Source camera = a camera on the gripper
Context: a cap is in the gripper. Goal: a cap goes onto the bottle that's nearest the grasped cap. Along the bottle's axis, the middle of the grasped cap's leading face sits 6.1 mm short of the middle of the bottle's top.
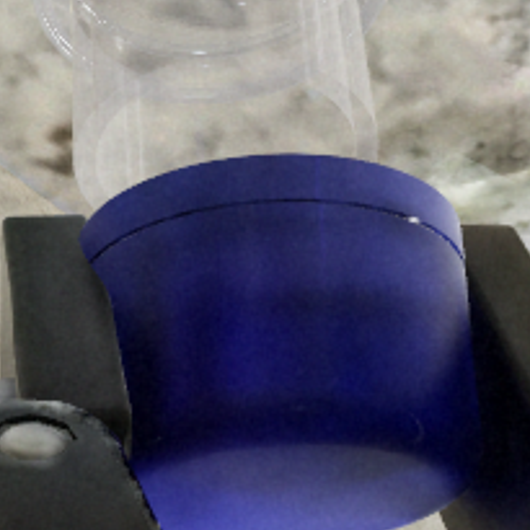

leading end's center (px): x=266, y=241
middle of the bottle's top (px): x=225, y=159
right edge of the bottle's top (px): x=380, y=145
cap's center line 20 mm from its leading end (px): x=283, y=473
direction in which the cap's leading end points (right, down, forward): [-0.01, -0.88, 0.47]
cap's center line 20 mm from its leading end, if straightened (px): x=287, y=449
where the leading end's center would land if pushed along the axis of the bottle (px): x=261, y=184

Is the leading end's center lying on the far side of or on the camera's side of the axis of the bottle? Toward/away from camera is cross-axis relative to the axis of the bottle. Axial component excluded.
far side

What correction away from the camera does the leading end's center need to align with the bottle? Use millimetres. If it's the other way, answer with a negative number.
-4

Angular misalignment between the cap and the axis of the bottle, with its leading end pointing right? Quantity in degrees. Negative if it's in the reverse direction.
1

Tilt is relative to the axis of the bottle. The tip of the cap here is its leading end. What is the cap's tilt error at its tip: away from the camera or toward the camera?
The tip is off by 12° toward the camera.
